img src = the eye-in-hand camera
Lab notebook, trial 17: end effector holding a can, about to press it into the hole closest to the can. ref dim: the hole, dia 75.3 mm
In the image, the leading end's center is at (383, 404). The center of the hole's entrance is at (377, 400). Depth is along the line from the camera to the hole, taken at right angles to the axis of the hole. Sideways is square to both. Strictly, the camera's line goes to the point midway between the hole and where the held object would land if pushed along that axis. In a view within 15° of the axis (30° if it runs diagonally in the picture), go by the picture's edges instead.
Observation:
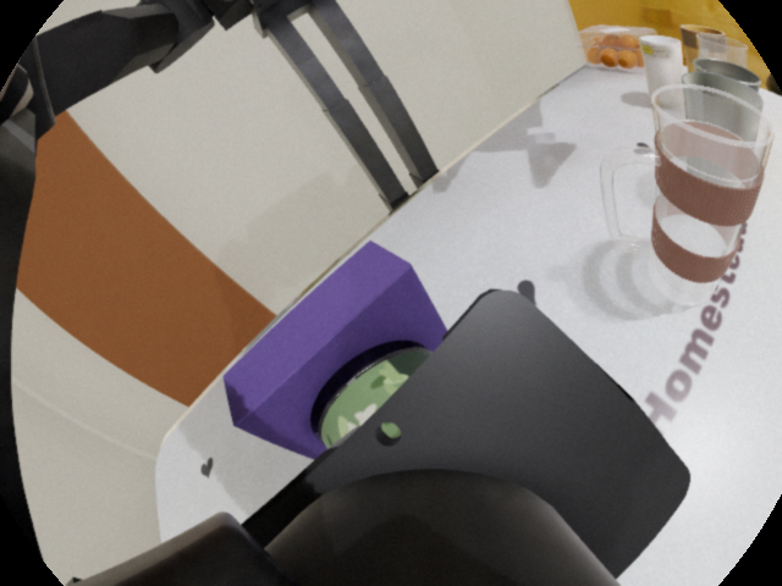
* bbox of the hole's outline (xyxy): [310, 340, 433, 447]
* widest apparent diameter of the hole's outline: 142 px
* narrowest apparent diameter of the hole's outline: 81 px
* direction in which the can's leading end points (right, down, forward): [-0.56, -0.46, 0.69]
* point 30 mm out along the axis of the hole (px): (410, 440)
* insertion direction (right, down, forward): [-0.54, -0.41, 0.74]
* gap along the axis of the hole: 4.2 mm
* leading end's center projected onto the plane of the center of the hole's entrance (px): (379, 399)
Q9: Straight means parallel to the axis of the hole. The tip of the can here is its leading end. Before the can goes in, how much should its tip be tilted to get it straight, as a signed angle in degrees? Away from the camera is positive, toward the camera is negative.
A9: +4°
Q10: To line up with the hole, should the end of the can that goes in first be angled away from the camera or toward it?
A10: away
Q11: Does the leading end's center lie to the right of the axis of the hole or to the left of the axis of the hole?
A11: right
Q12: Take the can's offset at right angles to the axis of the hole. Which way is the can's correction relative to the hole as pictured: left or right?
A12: Left
